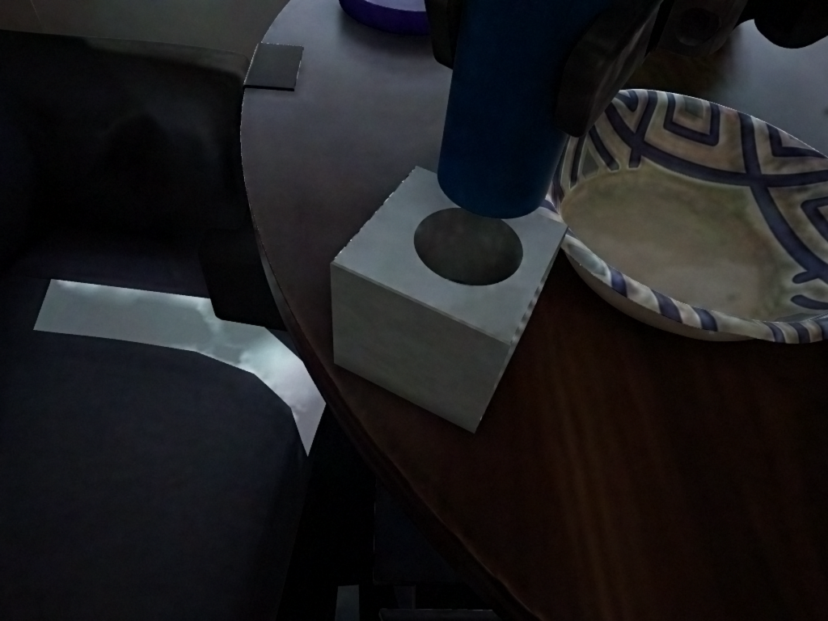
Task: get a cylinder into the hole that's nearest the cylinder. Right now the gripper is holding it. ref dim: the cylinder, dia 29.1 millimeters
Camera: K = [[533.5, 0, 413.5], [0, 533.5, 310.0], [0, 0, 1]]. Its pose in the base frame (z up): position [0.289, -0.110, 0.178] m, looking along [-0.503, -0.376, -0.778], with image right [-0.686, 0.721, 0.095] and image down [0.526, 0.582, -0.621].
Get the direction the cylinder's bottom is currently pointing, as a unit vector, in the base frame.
[-0.01, -0.01, -1.00]
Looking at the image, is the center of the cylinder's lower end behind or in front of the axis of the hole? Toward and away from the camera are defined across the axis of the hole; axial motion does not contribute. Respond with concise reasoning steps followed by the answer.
Bottom at (491, 183), hole at (468, 244)
Gap along the axis ≈ 21.7 mm
Pushed straight in, it lands at (476, 242)
Its miss has a component of 3.5 px away from the viewer
Scale that way ≈ 2.34 px/mm
Offset = 3.5 / 2.34 = 1.5 mm
Answer: behind
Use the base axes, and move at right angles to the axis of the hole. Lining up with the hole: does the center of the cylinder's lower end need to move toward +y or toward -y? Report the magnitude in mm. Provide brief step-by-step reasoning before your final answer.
Move to the right ≈ -2.0 mm, along [-0.50, 0.87, 0.00]
Move away from the viewer ≈ -1.5 mm, along [-0.87, -0.50, 0.00]
y: -2.0 × 0.87 + -1.5 × -0.5 = -1.0 mm
Answer: 1.0 mm -y
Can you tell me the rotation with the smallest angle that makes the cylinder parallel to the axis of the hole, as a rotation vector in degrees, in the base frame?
[0, -1, 0]
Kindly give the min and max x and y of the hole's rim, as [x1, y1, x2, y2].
[413, 207, 522, 285]
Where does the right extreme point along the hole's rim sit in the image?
(523, 257)
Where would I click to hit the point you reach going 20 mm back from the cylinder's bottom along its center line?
(509, 114)
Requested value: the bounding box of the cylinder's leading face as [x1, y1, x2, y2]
[436, 149, 545, 221]
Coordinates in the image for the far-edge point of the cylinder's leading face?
(499, 151)
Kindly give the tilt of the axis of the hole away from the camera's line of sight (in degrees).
47
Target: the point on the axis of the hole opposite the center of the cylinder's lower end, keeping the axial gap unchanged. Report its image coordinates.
(483, 184)
